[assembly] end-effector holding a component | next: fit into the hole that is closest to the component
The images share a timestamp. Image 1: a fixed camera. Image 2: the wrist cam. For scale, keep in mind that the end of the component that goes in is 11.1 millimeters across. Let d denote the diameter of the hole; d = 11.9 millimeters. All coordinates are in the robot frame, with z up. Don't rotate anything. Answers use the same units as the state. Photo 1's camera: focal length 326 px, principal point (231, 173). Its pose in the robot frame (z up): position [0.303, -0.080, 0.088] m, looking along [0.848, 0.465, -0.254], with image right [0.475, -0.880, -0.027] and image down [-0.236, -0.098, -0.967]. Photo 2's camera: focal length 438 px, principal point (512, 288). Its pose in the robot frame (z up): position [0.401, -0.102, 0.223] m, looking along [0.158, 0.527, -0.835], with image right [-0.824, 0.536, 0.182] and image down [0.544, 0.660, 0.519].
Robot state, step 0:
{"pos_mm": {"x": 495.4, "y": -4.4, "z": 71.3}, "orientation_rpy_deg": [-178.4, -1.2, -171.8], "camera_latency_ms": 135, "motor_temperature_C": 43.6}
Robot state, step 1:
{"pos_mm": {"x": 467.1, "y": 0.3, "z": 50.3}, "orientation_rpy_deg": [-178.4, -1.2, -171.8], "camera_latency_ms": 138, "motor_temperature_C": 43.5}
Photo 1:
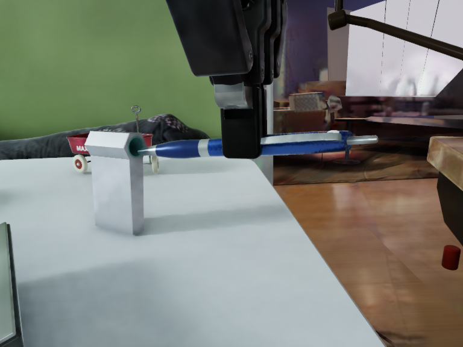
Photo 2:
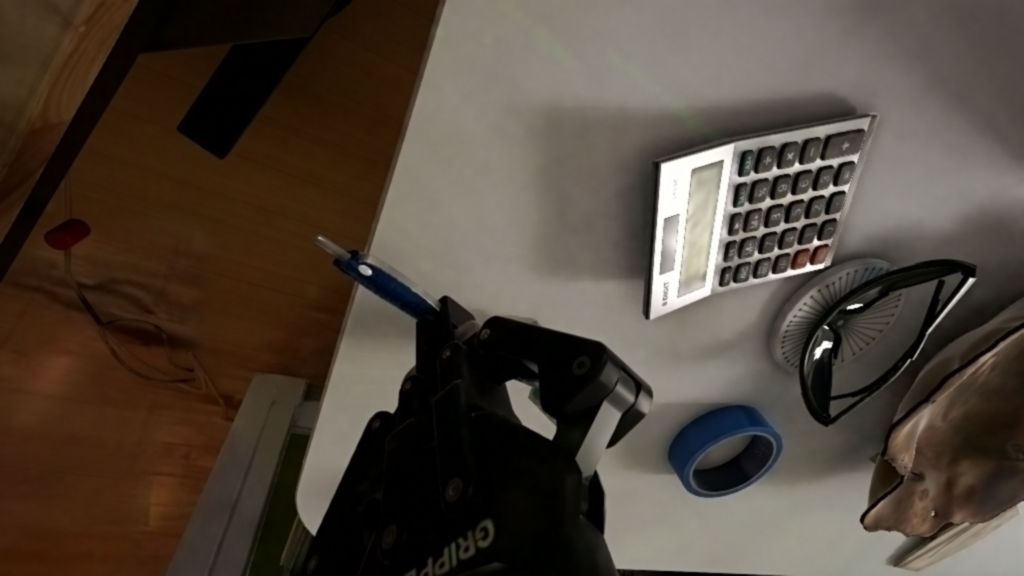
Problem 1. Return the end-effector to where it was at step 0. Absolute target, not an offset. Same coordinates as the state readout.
{"x": 495.4, "y": -4.4, "z": 71.3}
